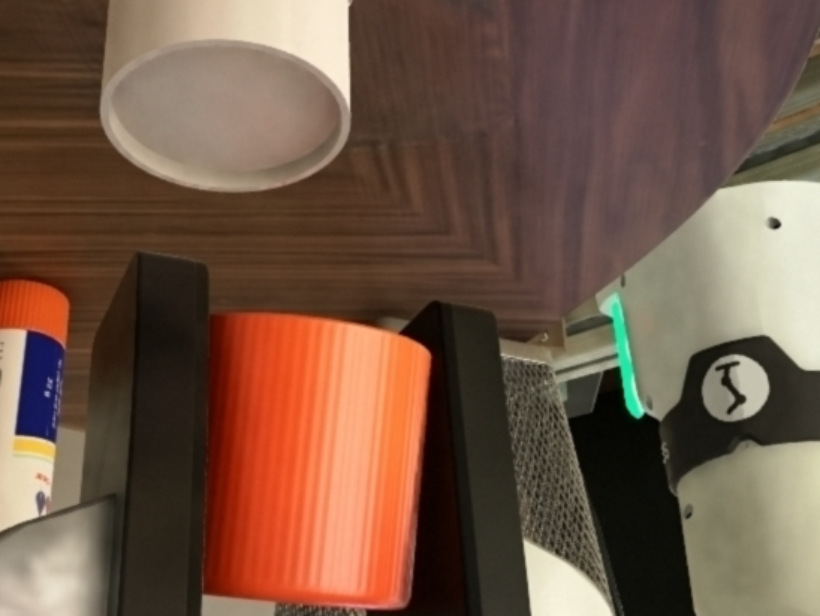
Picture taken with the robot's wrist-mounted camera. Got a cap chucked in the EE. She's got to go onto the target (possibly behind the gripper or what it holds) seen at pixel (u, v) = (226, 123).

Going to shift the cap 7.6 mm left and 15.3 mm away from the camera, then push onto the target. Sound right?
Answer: No. That move goes the wrong way. Swing the cap's back end 5° right and 14° toward the camera, pivoting on its leading end. Move the cap 7.6 mm left and 15.3 mm toward the camera. Then push it straight on.
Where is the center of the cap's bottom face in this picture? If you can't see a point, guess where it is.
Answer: [300, 344]
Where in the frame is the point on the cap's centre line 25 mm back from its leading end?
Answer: [275, 593]
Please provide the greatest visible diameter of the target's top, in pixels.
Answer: 251 px
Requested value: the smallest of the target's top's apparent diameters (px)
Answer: 152 px
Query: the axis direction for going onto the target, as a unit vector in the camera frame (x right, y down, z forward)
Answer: [-0.02, -0.90, 0.43]
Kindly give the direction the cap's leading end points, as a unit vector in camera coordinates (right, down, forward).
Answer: [0.09, -0.98, 0.20]
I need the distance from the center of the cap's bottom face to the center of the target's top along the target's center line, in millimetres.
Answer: 16.0 mm
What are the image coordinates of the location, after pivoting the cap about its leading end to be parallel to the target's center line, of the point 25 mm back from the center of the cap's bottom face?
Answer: [301, 587]
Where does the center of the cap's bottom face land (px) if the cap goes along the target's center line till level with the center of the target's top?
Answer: [300, 211]
